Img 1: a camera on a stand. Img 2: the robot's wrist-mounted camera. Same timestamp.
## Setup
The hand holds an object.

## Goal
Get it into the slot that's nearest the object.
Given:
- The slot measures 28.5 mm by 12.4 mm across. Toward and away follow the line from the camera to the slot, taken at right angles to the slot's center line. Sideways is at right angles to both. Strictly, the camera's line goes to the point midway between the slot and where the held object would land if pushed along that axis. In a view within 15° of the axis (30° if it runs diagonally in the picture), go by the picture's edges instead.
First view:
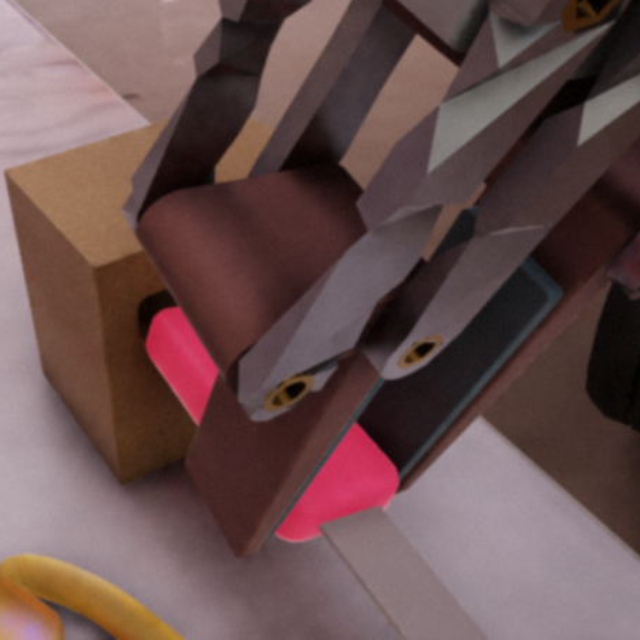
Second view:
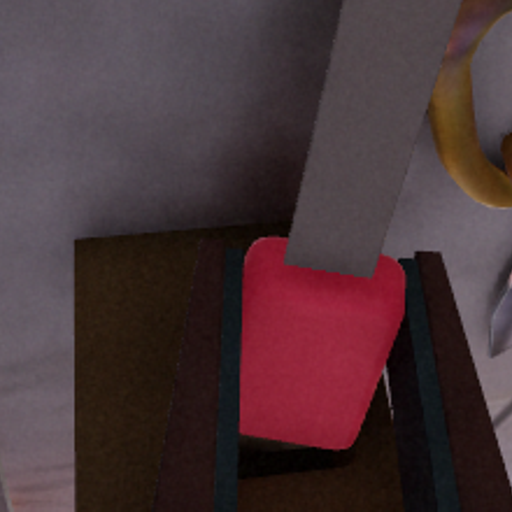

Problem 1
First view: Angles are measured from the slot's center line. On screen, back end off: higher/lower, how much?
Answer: Lower, 5°
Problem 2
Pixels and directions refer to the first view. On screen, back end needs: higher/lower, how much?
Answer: Higher, 5°
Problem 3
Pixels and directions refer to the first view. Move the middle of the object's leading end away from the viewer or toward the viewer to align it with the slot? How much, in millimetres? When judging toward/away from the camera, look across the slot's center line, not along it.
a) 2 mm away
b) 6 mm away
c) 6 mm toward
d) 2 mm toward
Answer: d
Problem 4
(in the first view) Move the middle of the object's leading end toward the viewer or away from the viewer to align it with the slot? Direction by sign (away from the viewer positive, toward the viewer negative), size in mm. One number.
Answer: -2
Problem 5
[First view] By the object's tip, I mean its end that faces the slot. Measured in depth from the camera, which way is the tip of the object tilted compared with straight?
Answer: Toward the camera
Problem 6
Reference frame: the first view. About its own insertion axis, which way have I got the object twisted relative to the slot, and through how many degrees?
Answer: Clockwise, through 15 degrees.
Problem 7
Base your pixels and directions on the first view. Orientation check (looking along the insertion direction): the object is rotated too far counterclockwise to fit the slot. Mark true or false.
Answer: False
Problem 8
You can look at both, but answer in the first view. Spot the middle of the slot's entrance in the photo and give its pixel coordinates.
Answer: [193, 300]
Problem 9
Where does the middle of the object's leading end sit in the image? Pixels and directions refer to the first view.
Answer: [192, 318]
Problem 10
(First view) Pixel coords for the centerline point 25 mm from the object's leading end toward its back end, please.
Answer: [251, 392]
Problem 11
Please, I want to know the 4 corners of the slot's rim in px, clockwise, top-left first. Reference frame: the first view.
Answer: [136, 300], [245, 257], [245, 301], [140, 344]
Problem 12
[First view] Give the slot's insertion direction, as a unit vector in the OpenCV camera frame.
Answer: [-0.47, -0.50, 0.72]
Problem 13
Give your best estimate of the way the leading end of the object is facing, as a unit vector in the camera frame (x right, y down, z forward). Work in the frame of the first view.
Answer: [-0.44, -0.60, 0.67]
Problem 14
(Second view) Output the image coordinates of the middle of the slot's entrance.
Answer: [284, 441]
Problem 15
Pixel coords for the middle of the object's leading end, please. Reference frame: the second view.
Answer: [288, 420]
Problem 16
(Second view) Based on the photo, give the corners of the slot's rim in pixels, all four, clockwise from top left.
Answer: [211, 417], [347, 402], [358, 465], [217, 482]
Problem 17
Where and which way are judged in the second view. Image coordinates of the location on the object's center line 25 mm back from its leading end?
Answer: [303, 363]
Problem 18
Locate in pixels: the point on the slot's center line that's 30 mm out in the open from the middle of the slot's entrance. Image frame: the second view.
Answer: [297, 392]
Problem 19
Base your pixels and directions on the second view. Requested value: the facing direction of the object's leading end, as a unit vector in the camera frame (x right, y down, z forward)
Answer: [-0.08, 0.70, 0.71]
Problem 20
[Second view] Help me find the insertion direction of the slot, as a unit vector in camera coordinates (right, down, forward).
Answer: [-0.05, 0.62, 0.78]
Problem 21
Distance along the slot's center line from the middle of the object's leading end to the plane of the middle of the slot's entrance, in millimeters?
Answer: 1 mm
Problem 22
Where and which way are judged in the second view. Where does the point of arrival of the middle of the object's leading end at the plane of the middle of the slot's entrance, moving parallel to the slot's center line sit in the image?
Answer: [288, 422]
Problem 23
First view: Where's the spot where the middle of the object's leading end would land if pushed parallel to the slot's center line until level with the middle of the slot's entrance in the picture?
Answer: [189, 315]
